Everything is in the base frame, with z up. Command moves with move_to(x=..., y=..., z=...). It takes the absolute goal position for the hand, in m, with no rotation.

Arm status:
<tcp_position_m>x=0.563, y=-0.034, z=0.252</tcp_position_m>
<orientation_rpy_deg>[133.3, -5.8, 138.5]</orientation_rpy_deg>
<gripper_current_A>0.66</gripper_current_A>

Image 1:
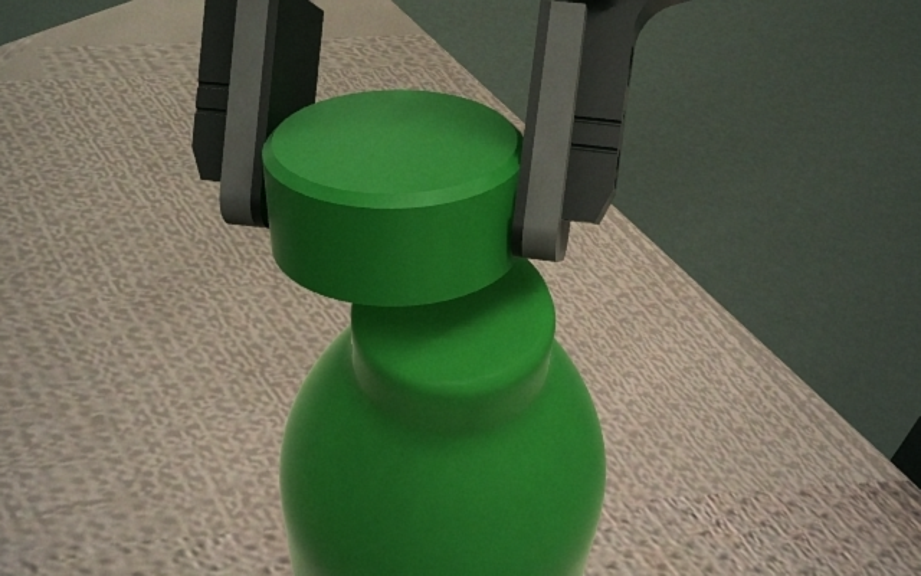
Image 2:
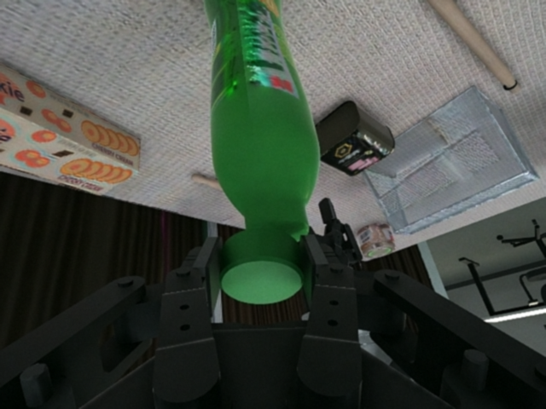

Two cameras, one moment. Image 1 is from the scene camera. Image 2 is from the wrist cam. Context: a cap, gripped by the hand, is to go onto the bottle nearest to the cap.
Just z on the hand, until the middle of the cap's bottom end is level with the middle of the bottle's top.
move_to(x=0.563, y=-0.034, z=0.242)
